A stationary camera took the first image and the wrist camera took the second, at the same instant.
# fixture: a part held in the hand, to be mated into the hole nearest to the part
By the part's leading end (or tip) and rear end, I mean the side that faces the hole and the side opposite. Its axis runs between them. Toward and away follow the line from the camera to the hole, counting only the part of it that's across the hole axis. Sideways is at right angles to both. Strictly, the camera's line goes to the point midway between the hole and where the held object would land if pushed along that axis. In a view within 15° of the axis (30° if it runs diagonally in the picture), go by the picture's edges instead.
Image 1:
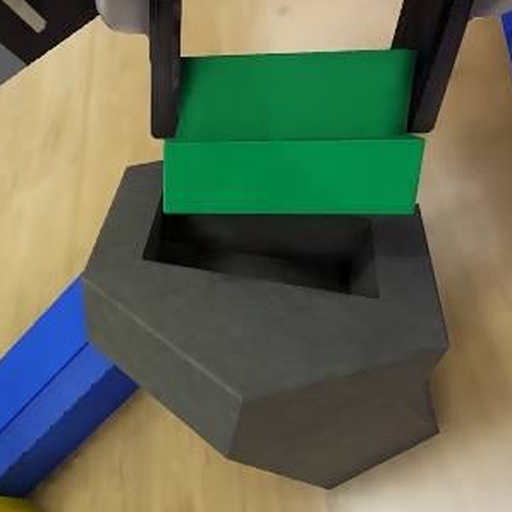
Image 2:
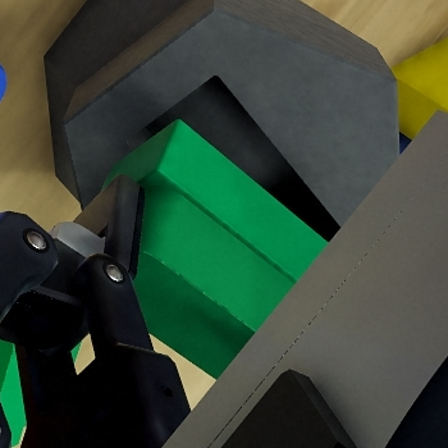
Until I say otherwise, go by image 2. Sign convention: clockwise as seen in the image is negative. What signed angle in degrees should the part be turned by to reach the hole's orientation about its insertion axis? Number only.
-8.3

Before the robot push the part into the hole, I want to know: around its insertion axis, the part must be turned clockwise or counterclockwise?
Clockwise

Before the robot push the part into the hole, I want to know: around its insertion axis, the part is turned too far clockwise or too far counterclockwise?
Too far counterclockwise

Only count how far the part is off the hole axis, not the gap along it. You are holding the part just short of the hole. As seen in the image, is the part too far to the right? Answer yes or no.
No

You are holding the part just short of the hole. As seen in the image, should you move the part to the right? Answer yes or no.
Yes

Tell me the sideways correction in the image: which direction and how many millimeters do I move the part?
Right, 4 mm

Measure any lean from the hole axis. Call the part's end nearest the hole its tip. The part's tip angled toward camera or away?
toward

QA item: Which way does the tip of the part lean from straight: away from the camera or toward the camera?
The tip leans 19.6° toward the camera.

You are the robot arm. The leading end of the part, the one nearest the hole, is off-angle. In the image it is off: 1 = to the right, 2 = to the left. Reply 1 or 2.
1

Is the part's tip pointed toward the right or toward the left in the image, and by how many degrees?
Toward the right, 16.1°
